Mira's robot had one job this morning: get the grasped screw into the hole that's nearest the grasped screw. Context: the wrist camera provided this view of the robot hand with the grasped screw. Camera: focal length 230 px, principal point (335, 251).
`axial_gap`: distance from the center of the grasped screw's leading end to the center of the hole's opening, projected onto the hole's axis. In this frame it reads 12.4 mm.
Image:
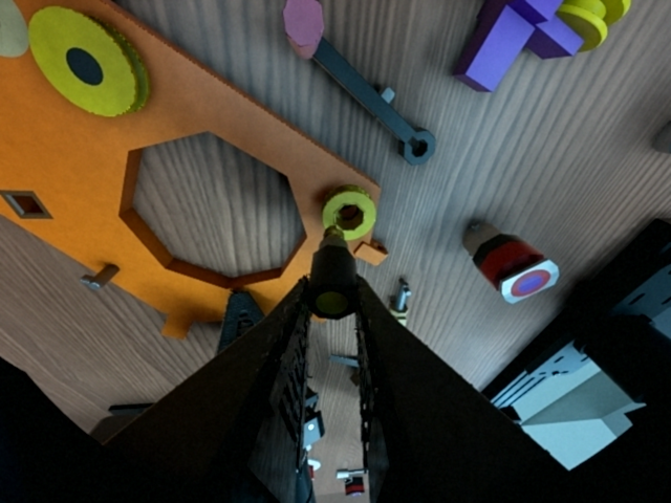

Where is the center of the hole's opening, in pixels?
(349, 217)
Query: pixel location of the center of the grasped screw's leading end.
(333, 233)
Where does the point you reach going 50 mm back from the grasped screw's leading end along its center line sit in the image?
(332, 296)
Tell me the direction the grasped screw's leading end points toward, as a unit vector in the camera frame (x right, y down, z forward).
[0.01, -0.58, 0.81]
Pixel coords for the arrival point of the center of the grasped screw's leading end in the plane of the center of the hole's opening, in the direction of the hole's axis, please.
(332, 222)
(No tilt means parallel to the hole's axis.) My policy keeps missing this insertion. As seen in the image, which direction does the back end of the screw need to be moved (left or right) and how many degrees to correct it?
Right, 6 degrees
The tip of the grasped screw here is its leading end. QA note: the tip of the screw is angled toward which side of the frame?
Right
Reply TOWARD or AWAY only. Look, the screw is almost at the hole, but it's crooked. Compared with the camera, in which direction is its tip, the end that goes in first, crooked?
AWAY
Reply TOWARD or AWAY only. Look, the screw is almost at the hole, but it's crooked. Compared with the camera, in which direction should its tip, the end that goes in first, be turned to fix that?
TOWARD
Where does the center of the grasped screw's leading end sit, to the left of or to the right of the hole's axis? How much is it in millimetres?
Left, 11 mm
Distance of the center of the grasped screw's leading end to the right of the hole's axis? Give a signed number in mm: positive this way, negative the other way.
-11
